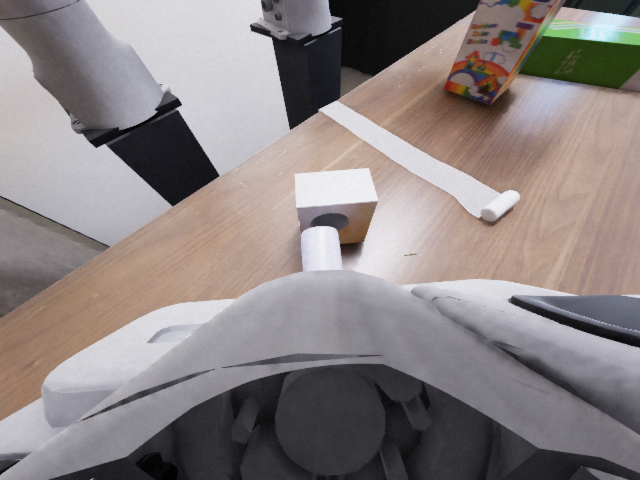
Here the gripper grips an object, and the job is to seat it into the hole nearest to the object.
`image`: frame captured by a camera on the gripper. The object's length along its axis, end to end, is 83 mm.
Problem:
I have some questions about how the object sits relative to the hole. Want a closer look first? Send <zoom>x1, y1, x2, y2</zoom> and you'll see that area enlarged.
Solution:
<zoom>270, 190, 390, 310</zoom>
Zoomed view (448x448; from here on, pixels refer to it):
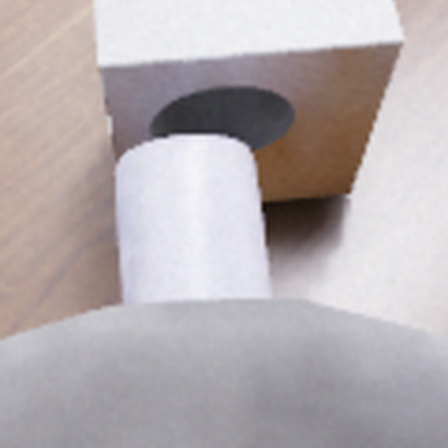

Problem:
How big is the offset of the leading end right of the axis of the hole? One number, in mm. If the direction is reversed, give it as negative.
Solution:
-10.9

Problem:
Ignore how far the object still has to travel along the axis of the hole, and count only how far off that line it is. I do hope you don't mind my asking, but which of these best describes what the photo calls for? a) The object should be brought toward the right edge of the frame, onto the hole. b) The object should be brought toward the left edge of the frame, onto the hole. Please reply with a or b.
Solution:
a

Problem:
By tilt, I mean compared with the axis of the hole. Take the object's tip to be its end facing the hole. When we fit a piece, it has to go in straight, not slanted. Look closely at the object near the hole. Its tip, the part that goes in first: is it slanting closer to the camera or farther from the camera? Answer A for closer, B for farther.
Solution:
A

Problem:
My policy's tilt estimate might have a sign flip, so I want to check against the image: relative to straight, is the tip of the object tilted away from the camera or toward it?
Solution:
The tip is tilted toward the camera.

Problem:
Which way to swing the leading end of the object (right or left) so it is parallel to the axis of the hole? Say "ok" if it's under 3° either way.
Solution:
ok
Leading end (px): (184, 161)
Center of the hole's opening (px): (222, 124)
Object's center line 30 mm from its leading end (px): (194, 273)
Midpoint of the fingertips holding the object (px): (206, 391)
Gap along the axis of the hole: 9.6 mm
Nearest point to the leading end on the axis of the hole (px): (226, 156)
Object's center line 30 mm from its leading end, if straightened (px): (195, 270)
